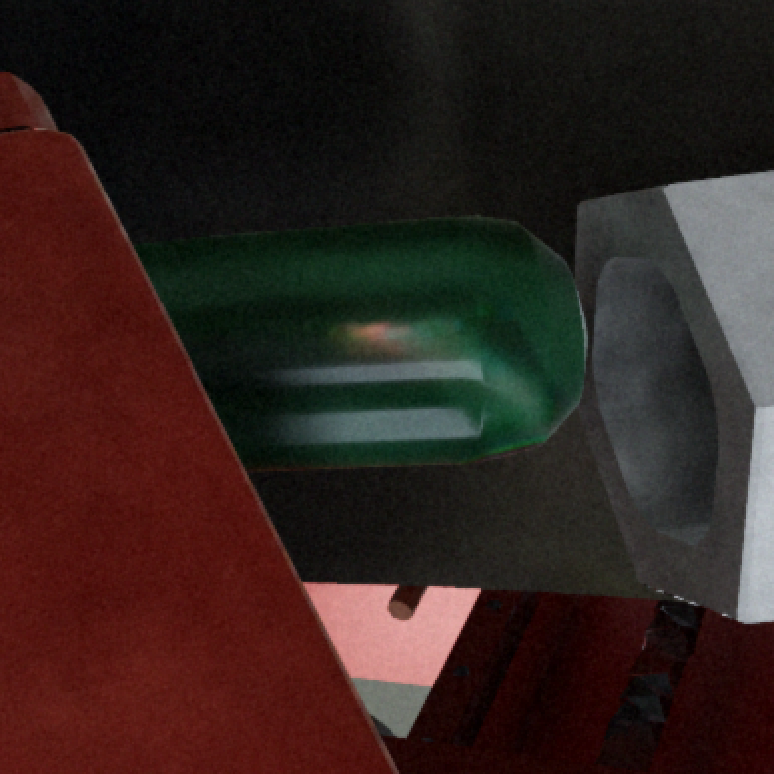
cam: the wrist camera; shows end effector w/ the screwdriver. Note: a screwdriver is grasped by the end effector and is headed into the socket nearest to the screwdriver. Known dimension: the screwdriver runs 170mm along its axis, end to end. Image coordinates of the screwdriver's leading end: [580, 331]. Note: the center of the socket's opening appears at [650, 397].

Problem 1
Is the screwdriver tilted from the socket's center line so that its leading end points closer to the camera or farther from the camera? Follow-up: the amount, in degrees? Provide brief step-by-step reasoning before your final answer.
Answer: If it were straight, the screwdriver would be seen about 72° from end-on
It's seen about 77° from end-on
Its rear end leans 77 - 72 = 5° farther from the camera, so its leading end points closer to the camera
Answer: 5° closer
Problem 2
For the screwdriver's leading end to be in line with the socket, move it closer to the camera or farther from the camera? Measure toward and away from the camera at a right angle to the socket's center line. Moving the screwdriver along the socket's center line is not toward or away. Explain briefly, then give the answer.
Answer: Leading end at [580, 331], socket at [650, 397]
Gap along the axis ≈ 4.3 mm
Pushed straight in, it lands at [622, 326]
Its miss has a component of 14.2 px farther from the camera
Scale that way ≈ 3.62 px/mm
Offset = 14.2 / 3.62 = 3.9 mm
Answer: closer
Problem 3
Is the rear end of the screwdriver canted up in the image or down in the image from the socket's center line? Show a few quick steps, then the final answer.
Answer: Leading end at [580, 331]
30 mm back along its center line: [282, 348]
If it were straight, that would be at [287, 366]
The difference has a component of 19.3 px up in the image
At about 9.29 px/mm, that's 19.3 / 9.29 = 2.1 mm
Its rear end leans asin(2.1 / 30) = 4° that way, so its leading end points down in the image
Answer: up
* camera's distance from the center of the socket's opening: 20.3 cm
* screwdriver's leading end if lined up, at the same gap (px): [607, 402]
